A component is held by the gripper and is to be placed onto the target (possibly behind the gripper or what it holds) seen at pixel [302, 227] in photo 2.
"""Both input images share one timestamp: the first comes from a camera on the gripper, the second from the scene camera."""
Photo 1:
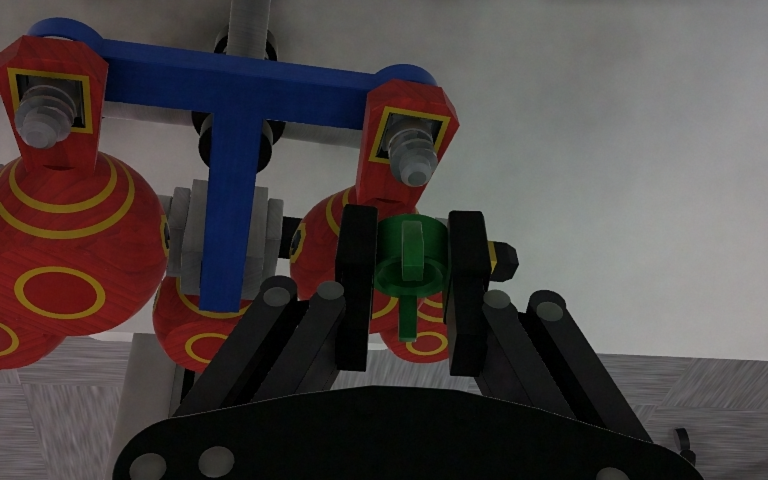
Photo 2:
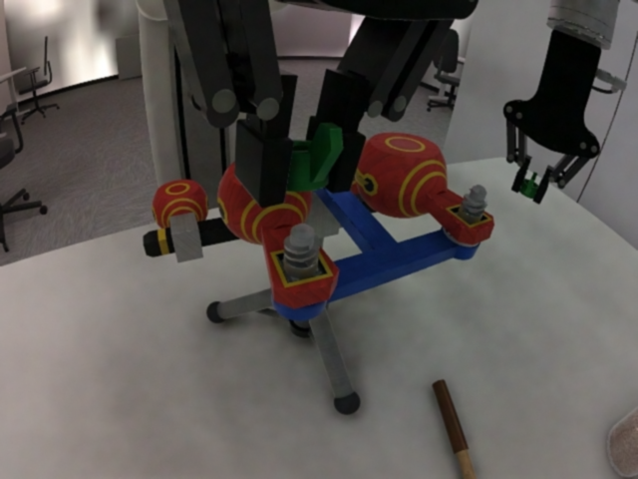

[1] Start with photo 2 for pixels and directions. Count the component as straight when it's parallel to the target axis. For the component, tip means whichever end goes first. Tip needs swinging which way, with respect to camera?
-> Away from the camera.
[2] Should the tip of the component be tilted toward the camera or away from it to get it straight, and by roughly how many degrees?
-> Away from the camera, 11°
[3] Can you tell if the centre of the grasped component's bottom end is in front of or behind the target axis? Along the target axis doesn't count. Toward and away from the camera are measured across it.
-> Behind
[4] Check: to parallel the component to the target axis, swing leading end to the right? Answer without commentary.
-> No
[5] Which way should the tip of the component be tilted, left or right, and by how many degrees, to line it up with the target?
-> Left, 3 degrees
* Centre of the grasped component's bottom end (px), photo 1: (409, 236)
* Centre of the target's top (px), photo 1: (416, 179)
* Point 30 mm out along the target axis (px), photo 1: (430, 278)
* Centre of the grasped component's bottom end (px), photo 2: (297, 182)
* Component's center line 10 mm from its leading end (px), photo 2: (297, 148)
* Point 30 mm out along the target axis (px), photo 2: (310, 128)
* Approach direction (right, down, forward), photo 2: [-0.09, 0.78, 0.62]
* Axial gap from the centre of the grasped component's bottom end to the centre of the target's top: 11 mm
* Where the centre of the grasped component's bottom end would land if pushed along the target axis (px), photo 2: (295, 212)
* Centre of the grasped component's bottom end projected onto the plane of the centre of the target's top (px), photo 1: (405, 203)
